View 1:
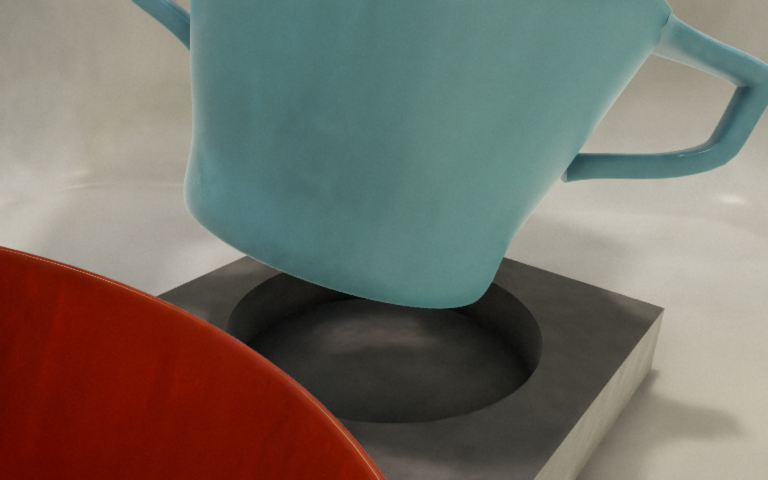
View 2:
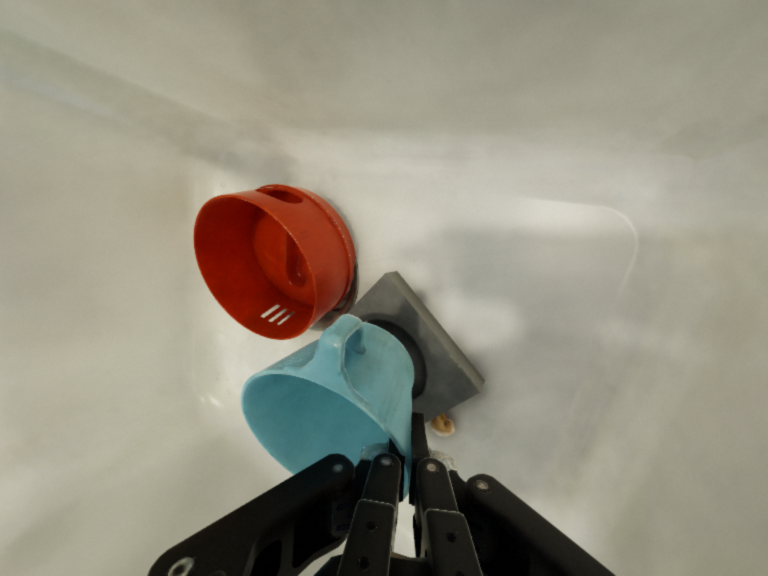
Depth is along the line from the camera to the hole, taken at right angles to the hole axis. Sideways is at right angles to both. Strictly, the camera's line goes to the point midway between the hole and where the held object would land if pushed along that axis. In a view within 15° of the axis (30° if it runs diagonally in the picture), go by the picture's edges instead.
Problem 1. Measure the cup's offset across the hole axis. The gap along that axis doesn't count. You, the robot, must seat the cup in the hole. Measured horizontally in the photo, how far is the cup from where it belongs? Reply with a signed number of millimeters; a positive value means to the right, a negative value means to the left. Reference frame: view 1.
-12.0 mm
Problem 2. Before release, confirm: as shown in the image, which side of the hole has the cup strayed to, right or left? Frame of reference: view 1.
Left
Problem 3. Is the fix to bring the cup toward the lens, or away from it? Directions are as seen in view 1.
Away from the lens, 1.7 mm.
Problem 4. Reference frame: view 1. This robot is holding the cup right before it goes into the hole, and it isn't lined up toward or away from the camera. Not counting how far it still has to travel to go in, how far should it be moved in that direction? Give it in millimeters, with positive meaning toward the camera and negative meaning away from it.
-1.7 mm
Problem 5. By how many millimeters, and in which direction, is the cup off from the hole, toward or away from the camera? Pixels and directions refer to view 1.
1.7 mm toward the camera
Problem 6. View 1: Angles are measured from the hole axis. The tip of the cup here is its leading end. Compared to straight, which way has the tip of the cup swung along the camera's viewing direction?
Toward the camera
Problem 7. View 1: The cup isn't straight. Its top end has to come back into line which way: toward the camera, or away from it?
toward
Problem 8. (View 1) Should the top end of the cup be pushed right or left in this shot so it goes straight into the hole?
Left.
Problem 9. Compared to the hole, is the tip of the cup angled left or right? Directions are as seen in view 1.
Left.
